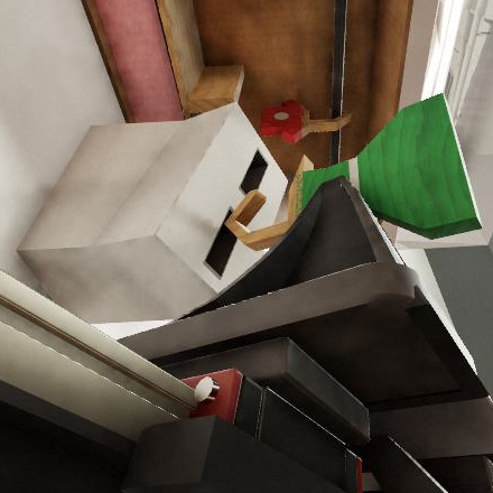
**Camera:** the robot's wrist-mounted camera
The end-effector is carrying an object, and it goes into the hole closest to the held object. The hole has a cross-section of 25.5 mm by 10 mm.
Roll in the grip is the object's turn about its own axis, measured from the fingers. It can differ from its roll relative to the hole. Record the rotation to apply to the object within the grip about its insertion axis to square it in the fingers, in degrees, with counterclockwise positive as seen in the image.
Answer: -15°

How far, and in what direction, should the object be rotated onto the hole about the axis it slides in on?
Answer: 15 degrees clockwise

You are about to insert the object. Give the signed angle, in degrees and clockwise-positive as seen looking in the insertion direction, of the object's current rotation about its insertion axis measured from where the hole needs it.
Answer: -15°

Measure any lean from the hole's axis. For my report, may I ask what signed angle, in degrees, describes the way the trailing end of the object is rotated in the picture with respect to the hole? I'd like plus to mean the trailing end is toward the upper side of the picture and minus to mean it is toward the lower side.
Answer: +6°

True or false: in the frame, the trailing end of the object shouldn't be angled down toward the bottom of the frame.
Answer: False

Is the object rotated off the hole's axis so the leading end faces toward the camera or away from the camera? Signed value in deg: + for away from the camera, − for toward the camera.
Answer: 1
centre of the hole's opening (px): (225, 241)
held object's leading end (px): (230, 227)
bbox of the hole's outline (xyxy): [205, 208, 242, 277]
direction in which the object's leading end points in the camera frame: [-0.84, 0.29, 0.47]
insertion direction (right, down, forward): [-0.87, 0.18, 0.46]
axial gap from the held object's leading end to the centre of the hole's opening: 3 mm
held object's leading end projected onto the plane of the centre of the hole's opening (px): (223, 228)
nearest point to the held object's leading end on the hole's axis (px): (231, 240)
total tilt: 6°
